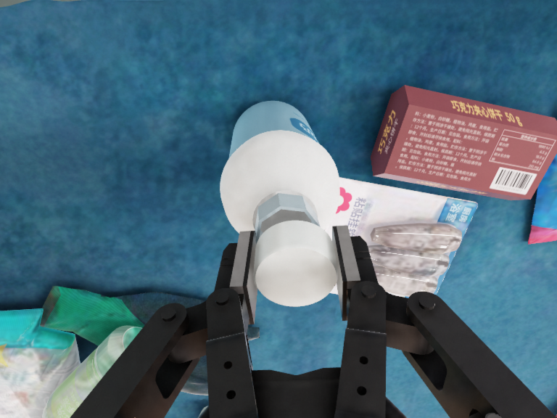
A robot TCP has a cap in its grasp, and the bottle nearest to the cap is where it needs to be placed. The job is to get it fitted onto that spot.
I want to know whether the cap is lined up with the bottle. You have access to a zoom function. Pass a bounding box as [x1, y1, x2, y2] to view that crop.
[240, 160, 380, 300]
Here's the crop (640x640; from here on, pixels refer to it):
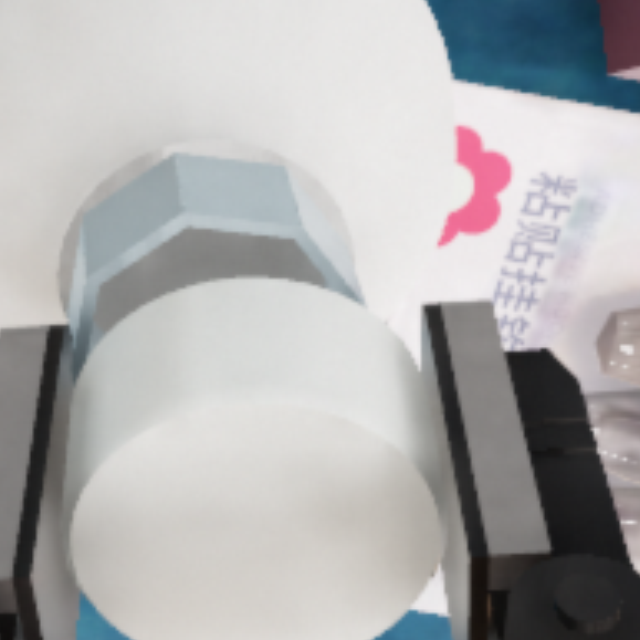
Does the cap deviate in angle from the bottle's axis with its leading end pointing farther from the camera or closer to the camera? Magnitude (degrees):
Closer, 6°
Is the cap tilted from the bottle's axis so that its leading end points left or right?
Right
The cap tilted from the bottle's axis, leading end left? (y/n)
No
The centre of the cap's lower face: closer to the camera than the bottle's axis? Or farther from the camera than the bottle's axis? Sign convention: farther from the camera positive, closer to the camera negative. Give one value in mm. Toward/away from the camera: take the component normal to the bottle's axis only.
7.8
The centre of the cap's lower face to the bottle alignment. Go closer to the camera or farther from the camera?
Closer
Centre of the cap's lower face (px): (249, 422)
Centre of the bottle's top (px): (217, 345)
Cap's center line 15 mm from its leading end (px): (254, 528)
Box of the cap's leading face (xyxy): [71, 277, 429, 551]
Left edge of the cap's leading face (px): (73, 442)
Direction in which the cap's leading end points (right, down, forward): [0.00, -0.56, 0.83]
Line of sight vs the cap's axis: 41°
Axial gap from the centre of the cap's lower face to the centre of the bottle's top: 2.9 mm
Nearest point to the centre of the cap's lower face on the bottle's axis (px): (219, 361)
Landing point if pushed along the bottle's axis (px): (246, 406)
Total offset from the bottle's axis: 8.0 mm
